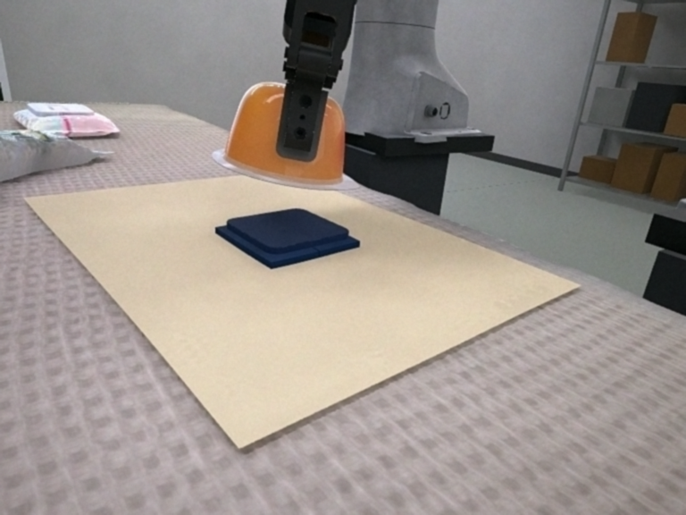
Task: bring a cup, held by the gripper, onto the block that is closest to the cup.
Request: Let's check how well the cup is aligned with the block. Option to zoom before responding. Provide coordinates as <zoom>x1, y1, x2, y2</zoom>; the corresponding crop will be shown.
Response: <zoom>180, 120, 400, 340</zoom>
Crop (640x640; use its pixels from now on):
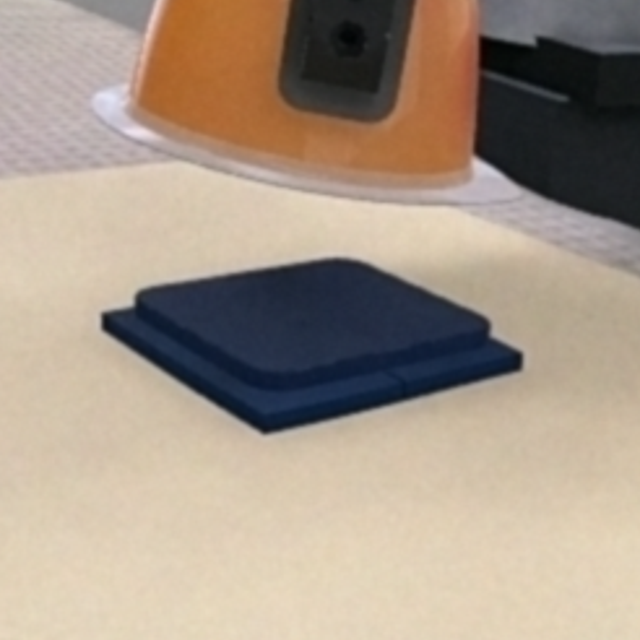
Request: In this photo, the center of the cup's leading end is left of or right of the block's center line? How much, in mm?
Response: Left, 1.4 mm
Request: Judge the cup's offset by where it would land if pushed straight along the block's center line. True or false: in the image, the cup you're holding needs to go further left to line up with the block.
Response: False
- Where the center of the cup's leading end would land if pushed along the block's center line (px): (307, 291)
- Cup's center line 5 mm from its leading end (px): (316, 122)
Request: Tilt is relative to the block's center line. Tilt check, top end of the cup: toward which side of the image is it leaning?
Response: Right
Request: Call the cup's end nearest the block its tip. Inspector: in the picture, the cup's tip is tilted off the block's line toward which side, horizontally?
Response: Left
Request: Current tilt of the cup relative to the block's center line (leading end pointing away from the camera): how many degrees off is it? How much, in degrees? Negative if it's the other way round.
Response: -1
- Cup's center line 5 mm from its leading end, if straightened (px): (312, 121)
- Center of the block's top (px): (313, 307)
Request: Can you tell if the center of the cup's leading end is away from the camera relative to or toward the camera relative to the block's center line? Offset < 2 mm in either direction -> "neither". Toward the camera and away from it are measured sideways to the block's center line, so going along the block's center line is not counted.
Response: Away
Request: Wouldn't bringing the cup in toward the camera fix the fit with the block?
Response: Yes
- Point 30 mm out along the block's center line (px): (317, 170)
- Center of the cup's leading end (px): (311, 145)
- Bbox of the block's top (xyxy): [118, 253, 507, 377]
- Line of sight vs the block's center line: 71°
